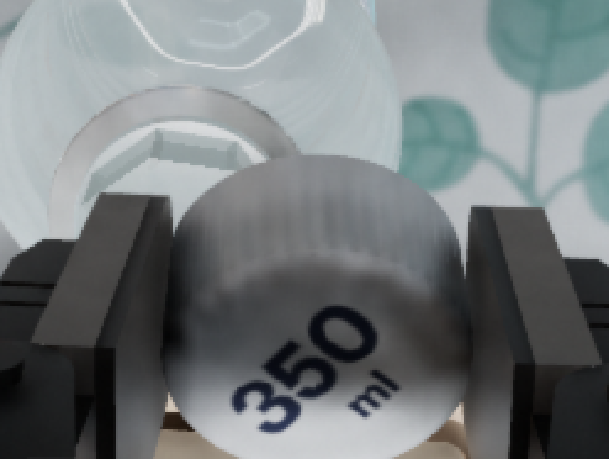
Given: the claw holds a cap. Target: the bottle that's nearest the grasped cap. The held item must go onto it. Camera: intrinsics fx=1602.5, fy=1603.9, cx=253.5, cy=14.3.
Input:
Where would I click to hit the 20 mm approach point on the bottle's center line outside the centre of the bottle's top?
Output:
[166, 337]
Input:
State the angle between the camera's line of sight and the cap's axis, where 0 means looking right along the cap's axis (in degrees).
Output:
43.2
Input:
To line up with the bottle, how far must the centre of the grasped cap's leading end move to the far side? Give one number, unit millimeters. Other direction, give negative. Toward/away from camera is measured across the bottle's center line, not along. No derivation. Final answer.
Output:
6
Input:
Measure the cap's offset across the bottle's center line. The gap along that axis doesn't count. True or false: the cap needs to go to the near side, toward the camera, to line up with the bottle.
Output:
False
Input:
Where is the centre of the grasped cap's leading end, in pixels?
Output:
[314, 266]
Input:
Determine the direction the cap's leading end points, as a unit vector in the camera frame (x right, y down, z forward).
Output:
[0.00, -0.56, 0.83]
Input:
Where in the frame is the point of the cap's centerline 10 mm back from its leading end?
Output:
[316, 339]
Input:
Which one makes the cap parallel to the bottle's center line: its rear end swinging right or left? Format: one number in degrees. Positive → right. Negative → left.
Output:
-0.9
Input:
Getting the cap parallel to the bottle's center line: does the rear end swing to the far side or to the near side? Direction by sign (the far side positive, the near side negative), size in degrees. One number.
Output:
-21.4
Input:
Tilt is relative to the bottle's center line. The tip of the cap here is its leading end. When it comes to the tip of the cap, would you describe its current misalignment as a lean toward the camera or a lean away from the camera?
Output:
Toward
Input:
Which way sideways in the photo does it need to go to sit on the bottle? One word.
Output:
left
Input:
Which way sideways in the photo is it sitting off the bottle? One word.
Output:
right
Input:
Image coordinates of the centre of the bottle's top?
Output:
[177, 261]
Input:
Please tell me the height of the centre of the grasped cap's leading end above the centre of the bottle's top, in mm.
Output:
15
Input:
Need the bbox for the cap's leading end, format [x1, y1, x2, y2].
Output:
[167, 153, 460, 369]
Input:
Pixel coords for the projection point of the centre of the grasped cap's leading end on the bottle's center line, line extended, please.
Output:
[169, 316]
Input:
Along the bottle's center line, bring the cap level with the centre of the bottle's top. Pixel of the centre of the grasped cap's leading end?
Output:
[309, 215]
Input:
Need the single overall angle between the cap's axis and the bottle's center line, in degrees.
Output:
21.4
